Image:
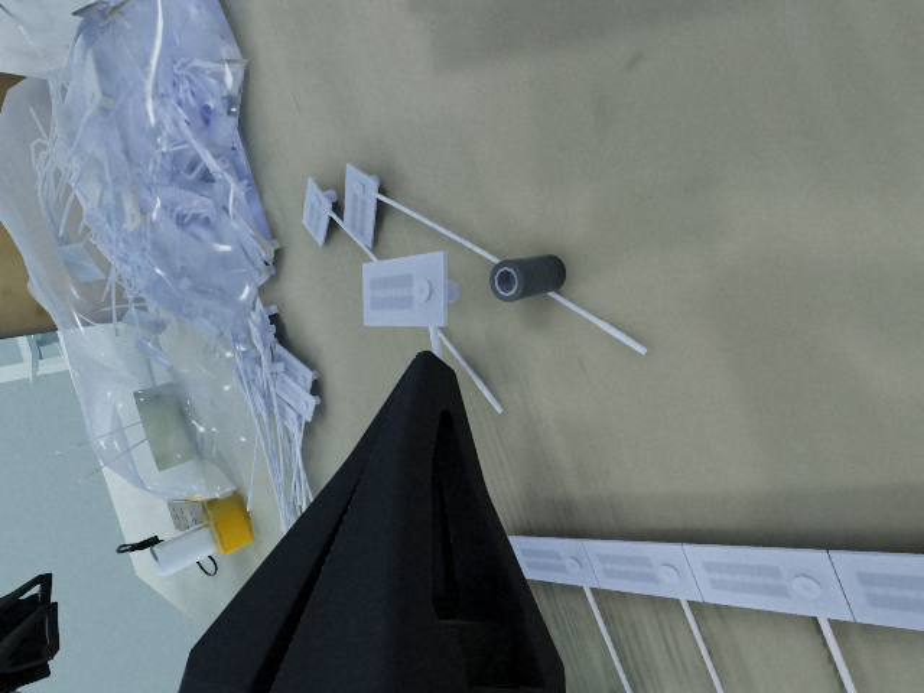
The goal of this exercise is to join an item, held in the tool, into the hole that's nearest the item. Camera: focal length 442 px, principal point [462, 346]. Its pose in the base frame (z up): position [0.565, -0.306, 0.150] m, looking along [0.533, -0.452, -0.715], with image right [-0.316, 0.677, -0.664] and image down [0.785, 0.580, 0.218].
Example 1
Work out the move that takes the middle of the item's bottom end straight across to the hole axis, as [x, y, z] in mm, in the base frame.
[0.1, -0.1, 0.0]

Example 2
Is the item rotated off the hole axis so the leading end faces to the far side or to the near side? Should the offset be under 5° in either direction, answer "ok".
ok

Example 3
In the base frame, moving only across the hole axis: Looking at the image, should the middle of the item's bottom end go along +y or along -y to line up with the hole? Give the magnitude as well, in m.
-y, 0.0001 m

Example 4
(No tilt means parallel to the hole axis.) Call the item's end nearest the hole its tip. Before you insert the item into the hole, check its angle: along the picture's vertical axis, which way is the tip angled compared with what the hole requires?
Down

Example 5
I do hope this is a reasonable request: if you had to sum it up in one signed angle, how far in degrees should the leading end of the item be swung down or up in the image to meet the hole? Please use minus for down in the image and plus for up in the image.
+9.8°

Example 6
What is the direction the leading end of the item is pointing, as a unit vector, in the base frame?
[0.12, 0.12, -0.99]

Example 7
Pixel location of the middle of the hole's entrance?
[506, 281]

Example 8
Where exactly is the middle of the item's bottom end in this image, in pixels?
[452, 291]

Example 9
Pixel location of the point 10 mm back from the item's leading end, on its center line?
[426, 290]

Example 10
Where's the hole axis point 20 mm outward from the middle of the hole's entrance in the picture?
[467, 288]

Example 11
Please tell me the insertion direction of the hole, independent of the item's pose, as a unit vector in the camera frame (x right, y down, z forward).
[0.66, -0.22, 0.71]

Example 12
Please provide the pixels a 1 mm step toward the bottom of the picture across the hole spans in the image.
3.0

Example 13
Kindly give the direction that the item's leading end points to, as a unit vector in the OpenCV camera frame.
[0.70, -0.05, 0.71]

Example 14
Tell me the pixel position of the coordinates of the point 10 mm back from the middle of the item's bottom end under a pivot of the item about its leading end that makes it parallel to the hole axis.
[427, 296]

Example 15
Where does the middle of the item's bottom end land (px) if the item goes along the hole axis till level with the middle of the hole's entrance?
[506, 281]

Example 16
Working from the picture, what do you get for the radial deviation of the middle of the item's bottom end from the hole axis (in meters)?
0.0002 m
